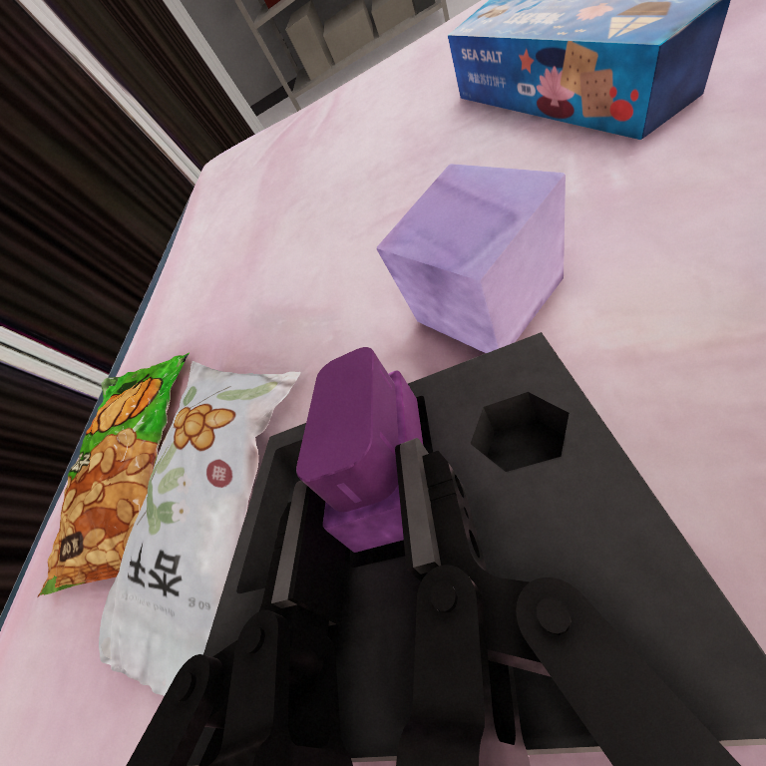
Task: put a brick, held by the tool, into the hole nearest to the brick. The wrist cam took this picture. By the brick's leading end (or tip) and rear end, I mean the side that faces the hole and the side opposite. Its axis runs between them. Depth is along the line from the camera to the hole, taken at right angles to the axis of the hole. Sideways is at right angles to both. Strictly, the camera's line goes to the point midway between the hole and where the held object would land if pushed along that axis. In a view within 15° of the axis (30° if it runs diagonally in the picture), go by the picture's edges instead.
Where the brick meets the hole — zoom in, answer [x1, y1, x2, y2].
[230, 330, 560, 660]
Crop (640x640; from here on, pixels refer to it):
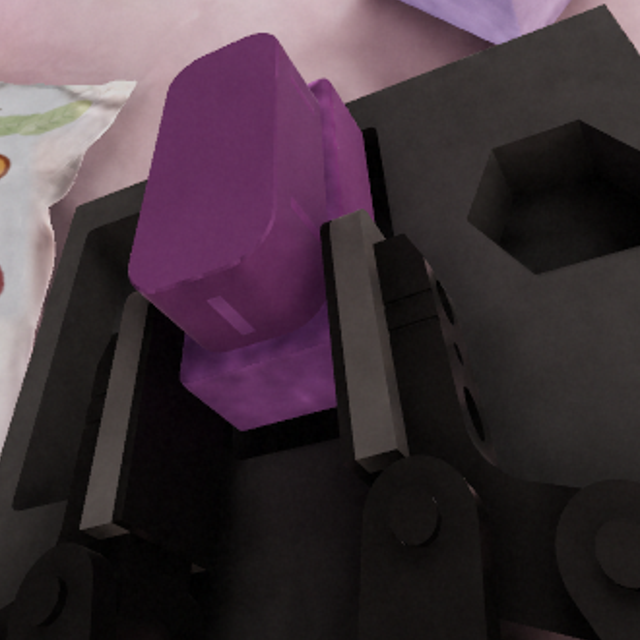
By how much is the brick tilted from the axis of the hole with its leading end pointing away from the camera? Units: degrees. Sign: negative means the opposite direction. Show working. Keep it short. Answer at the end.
Leading end at [308, 258]
30 mm back along its center line: [231, 164]
If it were straight, that would be at [233, 167]
The difference has a component of 3.1 px away from the camera
At about 3.44 px/mm, that's 3.1 / 3.44 = 0.9 mm
Its rear end leans asin(0.9 / 30) = 2° that way, so its leading end points towards the camera
Answer: -2
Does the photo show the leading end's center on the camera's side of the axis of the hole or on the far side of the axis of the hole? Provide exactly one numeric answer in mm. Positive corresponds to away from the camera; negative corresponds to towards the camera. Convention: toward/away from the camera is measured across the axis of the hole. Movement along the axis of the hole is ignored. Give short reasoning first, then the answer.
Leading end at [308, 258], hole at [314, 267]
Gap along the axis ≈ 1.5 mm
Pushed straight in, it lands at [311, 262]
Its miss has a component of 5.9 px away from the camera
Scale that way ≈ 3.75 px/mm
Offset = 5.9 / 3.75 = 1.6 mm
Answer: 1.6
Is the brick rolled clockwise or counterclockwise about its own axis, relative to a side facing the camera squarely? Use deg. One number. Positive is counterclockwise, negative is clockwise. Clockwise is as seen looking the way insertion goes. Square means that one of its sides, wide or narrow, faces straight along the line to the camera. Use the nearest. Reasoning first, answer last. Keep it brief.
Across its leading end, its midline runs from [244, 279] to [377, 235]
Square to the camera, that would run from [250, 307] to [364, 209]
So it's rolled about 29° clockwise
Answer: -29
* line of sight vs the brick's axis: 44°
